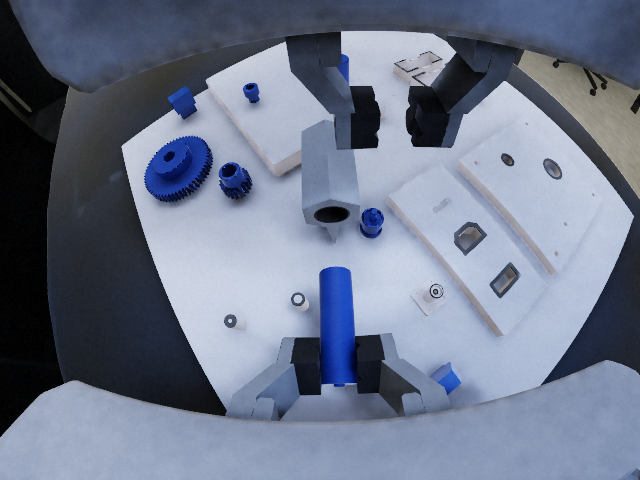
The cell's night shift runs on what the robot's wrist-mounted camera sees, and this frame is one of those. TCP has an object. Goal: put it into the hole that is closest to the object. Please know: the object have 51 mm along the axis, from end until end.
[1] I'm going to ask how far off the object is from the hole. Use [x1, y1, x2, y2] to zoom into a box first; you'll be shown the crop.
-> [190, 180, 450, 440]
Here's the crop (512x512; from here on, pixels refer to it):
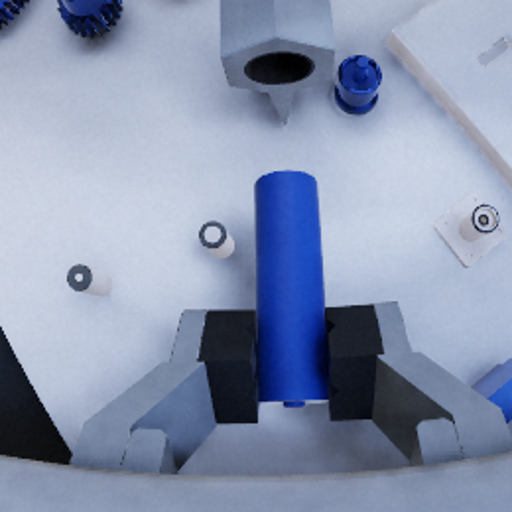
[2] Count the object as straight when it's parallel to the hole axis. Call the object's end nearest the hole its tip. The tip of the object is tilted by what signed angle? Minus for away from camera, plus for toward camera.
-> -10°
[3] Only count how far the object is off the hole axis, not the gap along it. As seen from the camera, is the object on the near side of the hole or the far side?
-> near
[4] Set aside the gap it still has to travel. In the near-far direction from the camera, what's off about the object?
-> It's too near the camera.
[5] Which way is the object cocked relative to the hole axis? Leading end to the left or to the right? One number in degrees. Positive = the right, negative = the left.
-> 1
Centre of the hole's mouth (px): [279, 69]
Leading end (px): [285, 182]
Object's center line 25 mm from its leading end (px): [289, 287]
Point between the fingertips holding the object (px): [291, 328]
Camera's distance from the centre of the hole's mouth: 14.3 cm
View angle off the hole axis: 63°
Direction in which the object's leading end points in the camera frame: [-0.01, -0.85, 0.53]
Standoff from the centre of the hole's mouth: 30.3 mm
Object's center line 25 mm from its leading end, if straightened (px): [291, 291]
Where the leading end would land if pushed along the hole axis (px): [278, 65]
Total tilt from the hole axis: 10°
